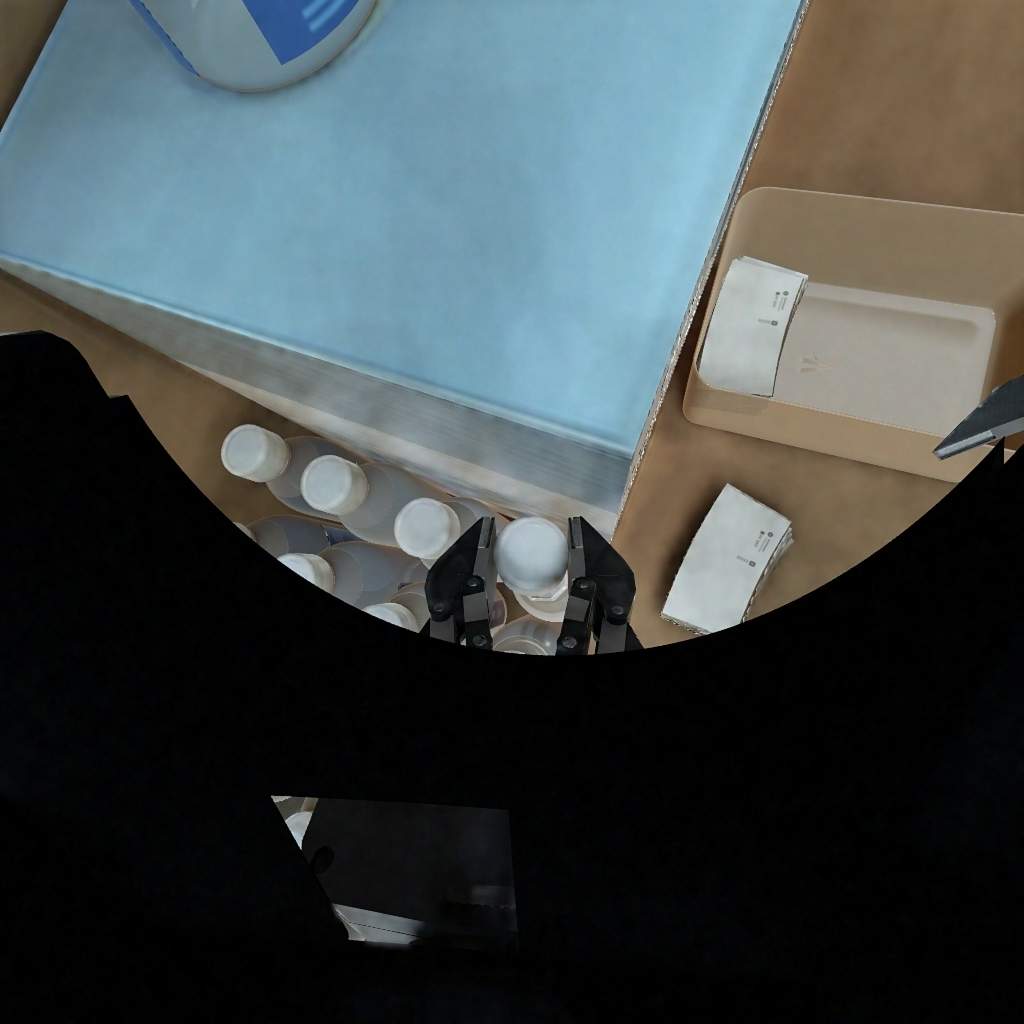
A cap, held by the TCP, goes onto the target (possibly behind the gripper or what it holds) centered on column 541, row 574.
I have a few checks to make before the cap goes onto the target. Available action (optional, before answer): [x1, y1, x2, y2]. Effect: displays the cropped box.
[480, 520, 610, 650]
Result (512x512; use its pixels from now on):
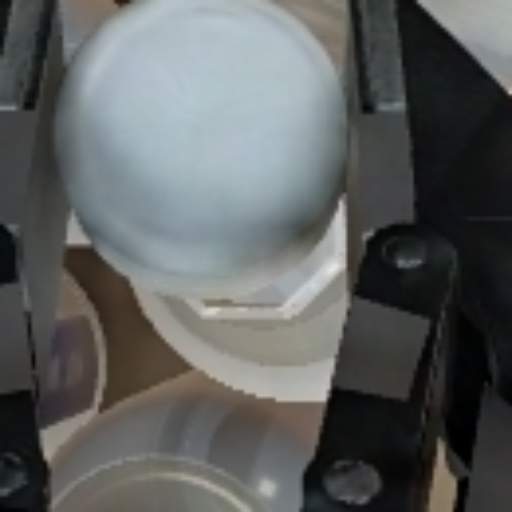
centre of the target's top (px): (243, 215)
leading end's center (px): (204, 157)
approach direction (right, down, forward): [0.19, 0.15, 0.97]
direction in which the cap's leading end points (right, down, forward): [0.07, 0.31, 0.95]
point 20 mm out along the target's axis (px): (220, 212)
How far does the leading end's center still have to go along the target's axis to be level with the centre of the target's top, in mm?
Hard to tell from nearly end-on: about 1 to 24 mm. A look from the side would help.
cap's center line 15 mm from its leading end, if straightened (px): (183, 150)
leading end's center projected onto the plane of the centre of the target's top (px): (227, 165)
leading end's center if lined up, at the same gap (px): (221, 212)
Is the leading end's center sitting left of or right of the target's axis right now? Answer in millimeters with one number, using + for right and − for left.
-2
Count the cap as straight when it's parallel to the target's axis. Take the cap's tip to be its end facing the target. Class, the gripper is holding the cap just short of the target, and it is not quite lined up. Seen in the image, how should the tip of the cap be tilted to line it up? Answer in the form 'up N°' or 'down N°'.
up 9°
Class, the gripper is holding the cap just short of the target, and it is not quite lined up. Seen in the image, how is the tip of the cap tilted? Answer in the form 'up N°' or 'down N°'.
down 9°
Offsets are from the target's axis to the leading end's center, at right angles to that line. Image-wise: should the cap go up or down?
Down
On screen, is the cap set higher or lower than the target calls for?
higher
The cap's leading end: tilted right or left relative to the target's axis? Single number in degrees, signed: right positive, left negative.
-7
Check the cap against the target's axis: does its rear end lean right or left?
right
